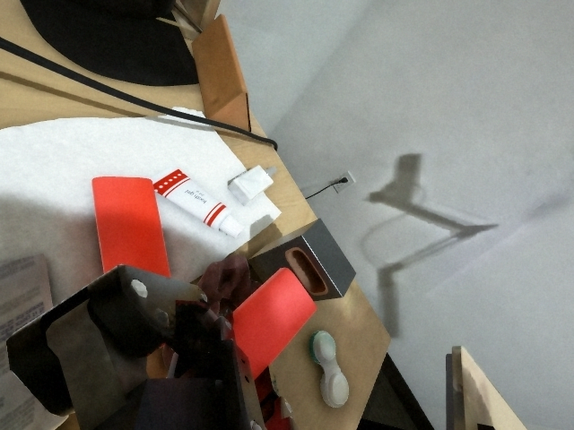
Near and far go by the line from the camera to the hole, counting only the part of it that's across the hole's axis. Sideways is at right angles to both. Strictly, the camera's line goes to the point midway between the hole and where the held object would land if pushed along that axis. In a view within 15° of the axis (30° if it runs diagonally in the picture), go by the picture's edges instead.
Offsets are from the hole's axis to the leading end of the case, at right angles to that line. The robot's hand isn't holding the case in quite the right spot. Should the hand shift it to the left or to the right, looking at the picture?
It should shift it to the left.
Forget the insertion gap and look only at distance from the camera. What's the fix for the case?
Move it away from the camera.
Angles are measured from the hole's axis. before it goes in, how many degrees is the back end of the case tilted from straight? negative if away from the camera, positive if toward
-15°
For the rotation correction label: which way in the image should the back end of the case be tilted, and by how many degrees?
Right, 5°
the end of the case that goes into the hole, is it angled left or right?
right
